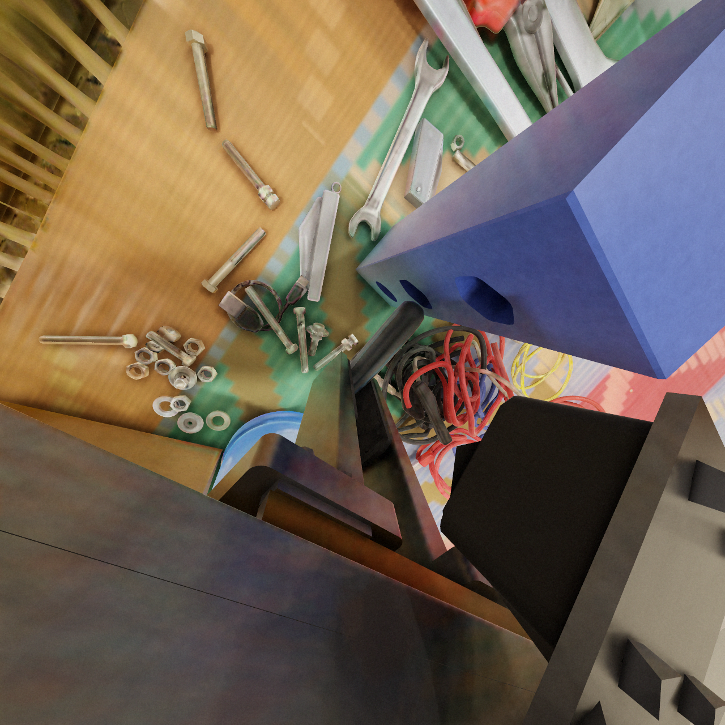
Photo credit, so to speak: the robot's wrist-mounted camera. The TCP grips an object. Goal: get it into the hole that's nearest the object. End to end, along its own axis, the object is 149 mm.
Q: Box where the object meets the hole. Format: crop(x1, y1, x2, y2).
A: crop(310, 260, 480, 430)
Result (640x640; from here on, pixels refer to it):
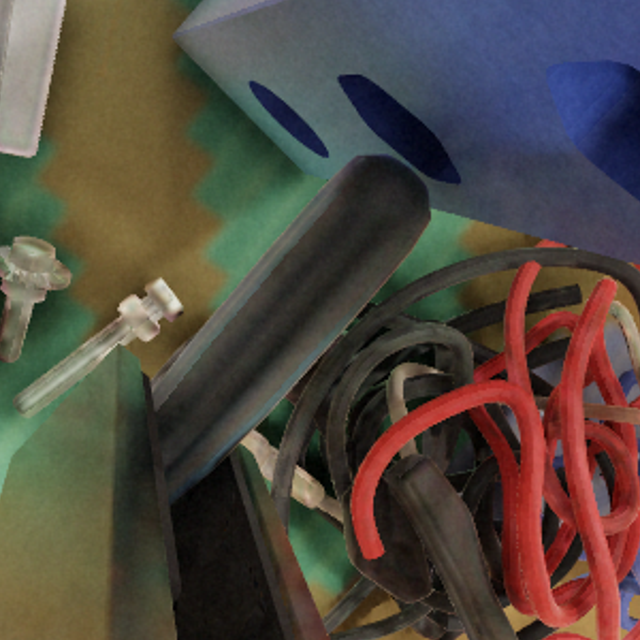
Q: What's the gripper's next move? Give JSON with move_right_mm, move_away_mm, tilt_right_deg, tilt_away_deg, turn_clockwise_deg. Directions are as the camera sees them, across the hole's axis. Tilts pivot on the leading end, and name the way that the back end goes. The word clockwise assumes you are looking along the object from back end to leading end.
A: {"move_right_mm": -4.5, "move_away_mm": -3.8, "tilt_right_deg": -2, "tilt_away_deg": 2, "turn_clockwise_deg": 0}
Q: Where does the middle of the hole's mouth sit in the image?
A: (398, 130)
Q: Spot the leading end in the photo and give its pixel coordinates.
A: (407, 171)
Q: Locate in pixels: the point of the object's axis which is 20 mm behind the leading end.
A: (308, 286)
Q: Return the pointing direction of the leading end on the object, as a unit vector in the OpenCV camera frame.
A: [0.65, -0.76, -0.06]
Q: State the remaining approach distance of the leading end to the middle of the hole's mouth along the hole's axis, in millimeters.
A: 2.3 mm
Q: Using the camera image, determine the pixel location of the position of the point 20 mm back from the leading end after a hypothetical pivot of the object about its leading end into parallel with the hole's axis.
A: (304, 284)
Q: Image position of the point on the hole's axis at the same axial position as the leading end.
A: (386, 143)
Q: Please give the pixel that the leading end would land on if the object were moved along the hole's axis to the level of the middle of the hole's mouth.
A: (419, 158)
